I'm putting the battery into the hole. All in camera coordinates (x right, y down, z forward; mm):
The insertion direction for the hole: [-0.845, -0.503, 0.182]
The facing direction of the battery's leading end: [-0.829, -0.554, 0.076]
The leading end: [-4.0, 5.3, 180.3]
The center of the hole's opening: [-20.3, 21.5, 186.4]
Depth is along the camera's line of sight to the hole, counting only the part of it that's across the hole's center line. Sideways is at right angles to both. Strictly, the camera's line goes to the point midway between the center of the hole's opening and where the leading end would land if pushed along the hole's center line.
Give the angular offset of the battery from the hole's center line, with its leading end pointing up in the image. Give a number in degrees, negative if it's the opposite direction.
+2.4
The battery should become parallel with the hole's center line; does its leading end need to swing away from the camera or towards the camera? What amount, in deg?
Away, 6.4°
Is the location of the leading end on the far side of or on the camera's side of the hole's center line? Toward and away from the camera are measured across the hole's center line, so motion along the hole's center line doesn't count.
Camera's side
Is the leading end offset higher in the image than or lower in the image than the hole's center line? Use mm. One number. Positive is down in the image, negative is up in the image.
-21.7
